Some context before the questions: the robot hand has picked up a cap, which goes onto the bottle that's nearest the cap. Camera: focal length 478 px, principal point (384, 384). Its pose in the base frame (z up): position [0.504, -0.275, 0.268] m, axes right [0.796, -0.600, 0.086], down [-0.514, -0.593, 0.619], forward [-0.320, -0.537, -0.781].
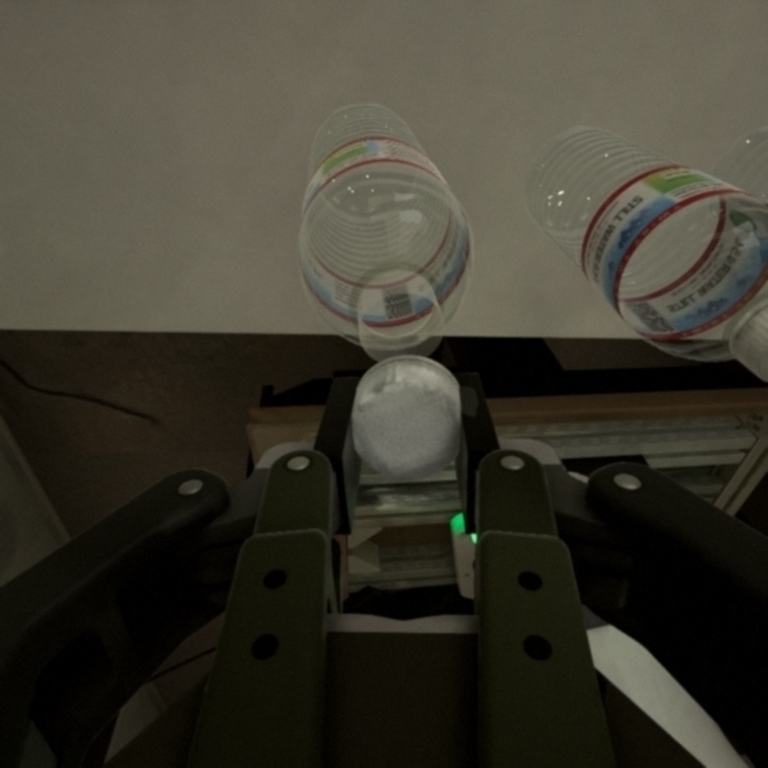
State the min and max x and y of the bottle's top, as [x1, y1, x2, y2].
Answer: [348, 263, 444, 348]
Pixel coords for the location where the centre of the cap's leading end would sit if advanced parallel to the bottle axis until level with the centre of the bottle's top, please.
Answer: (394, 334)
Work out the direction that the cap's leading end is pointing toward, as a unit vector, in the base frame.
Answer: [0.00, -0.26, -0.97]
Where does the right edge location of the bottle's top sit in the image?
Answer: (444, 298)
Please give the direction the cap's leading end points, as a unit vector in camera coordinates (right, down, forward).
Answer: [0.07, -0.44, 0.89]
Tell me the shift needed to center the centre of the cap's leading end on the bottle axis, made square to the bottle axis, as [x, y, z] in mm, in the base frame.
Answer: [6.0, 7.2, 0.0]
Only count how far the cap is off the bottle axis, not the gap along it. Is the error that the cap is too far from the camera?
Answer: Yes
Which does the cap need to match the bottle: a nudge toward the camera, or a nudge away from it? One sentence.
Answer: It needs a nudge toward the camera.
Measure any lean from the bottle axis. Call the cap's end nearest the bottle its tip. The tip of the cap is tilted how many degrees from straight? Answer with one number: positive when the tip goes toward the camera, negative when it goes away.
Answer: -14°
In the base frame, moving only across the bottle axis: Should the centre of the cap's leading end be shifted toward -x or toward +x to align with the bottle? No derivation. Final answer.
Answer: +x
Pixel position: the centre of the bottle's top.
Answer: (396, 308)
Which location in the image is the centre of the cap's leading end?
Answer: (408, 404)
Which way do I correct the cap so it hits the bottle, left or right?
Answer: right
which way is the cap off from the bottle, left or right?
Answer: left
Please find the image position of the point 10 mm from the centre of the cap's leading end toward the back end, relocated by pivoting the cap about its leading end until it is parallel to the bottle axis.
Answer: (413, 431)
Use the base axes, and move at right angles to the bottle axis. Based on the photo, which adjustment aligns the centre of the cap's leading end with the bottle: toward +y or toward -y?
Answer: +y
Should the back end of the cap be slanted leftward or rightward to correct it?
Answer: It should be slanted rightward.
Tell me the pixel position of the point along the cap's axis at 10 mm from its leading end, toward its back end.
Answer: (407, 424)
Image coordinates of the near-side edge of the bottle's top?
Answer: (387, 263)
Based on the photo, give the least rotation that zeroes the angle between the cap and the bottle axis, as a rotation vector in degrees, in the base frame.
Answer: [15, 0, 0]
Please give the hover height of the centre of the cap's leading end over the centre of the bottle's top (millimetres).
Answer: 34.6
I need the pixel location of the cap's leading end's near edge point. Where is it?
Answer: (399, 355)
